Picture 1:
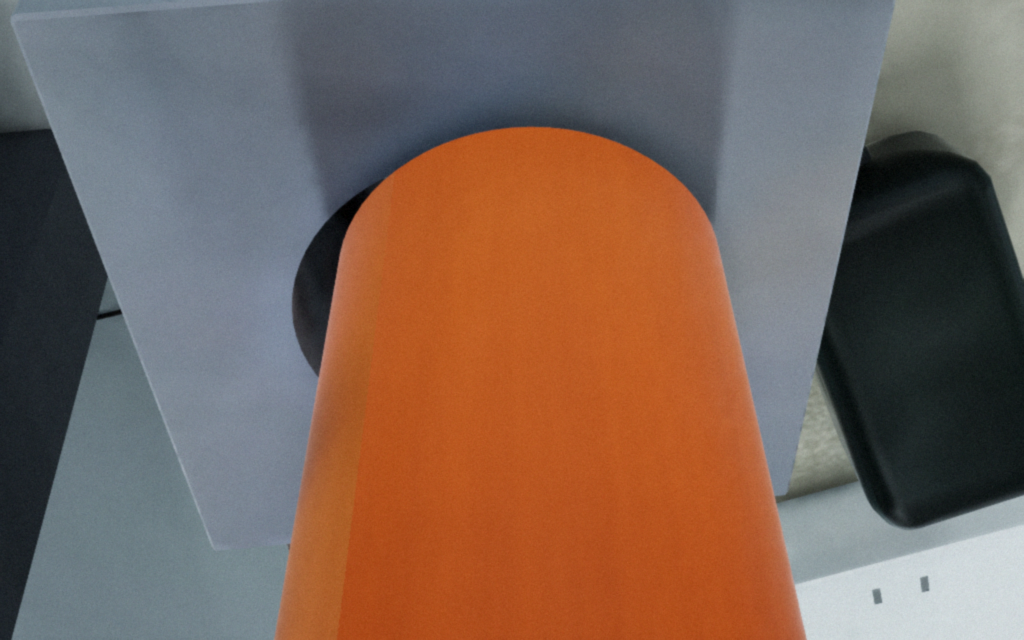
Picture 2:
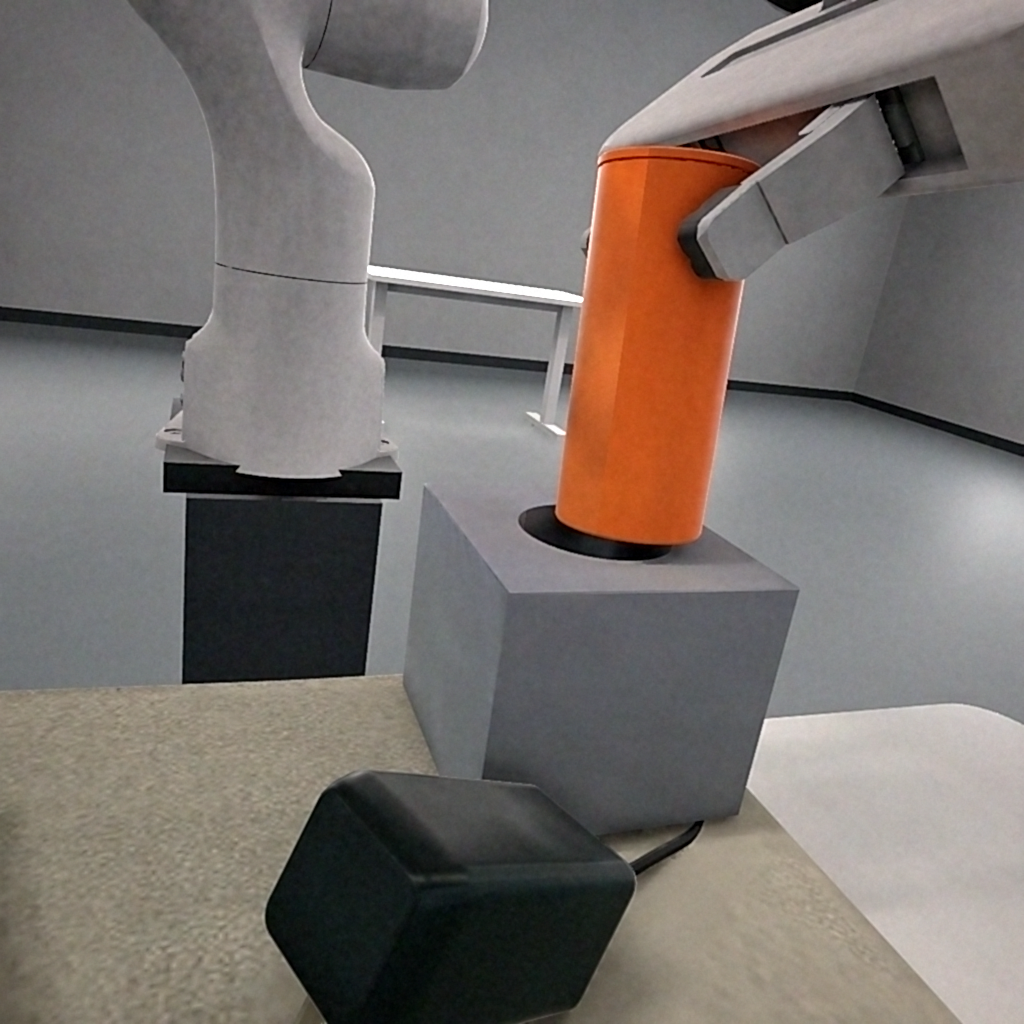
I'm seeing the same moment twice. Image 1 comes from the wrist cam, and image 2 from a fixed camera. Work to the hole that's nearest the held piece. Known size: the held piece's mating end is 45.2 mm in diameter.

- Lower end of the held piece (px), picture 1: [529, 283]
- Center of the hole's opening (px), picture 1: [488, 311]
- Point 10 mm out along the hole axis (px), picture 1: [495, 366]
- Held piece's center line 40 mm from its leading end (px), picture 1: [536, 567]
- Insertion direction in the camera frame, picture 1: [-0.10, -0.67, 0.73]
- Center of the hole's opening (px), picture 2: [595, 531]
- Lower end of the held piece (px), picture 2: [627, 523]
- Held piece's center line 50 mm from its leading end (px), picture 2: [651, 362]
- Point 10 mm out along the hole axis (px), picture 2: [600, 501]
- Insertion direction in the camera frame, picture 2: [-0.15, 0.94, 0.31]
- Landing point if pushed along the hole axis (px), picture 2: [624, 537]
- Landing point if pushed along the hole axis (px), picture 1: [525, 259]
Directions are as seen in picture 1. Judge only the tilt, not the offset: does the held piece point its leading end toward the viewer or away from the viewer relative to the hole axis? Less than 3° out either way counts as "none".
none
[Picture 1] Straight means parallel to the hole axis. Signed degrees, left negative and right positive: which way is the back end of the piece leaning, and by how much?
-5°
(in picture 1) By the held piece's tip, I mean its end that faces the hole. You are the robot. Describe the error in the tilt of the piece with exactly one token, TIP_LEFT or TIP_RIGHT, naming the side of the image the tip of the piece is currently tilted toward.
TIP_RIGHT
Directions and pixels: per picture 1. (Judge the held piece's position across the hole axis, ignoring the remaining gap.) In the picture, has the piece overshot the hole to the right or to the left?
It has overshot to the right.
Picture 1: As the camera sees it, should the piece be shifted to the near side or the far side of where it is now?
the far side
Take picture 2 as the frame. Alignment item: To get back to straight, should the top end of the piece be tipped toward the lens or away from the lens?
The top end should be tipped 4° toward the lens.
